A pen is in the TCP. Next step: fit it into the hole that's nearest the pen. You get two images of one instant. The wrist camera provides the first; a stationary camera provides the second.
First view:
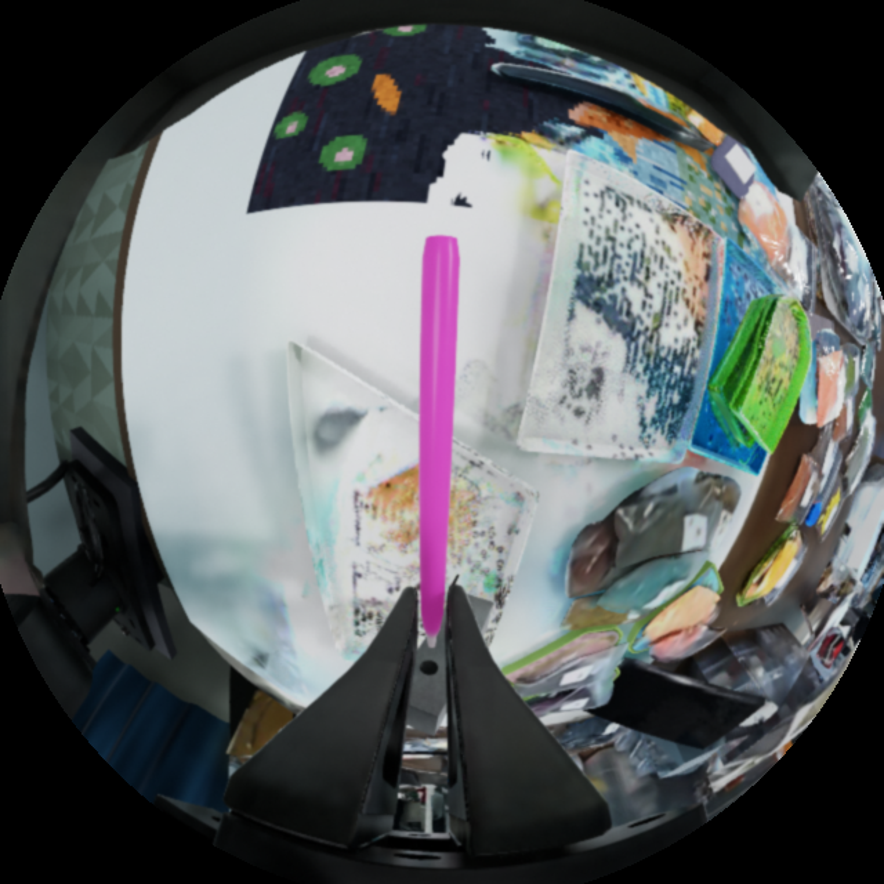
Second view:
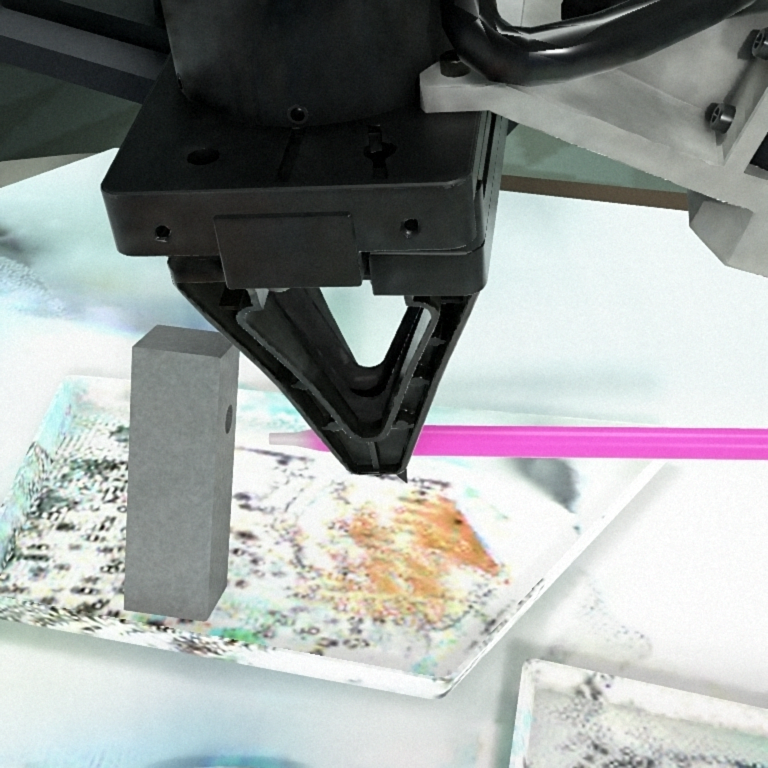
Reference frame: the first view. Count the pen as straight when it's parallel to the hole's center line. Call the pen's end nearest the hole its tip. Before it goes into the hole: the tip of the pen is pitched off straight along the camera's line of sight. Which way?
Away from the lens
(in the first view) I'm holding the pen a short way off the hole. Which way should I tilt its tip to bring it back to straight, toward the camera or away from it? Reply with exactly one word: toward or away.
toward
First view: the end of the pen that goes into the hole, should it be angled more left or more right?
left
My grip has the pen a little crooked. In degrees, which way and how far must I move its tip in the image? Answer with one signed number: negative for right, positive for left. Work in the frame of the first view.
3°
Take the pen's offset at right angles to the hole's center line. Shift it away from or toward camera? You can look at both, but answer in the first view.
Toward
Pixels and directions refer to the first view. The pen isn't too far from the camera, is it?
Yes, it is.
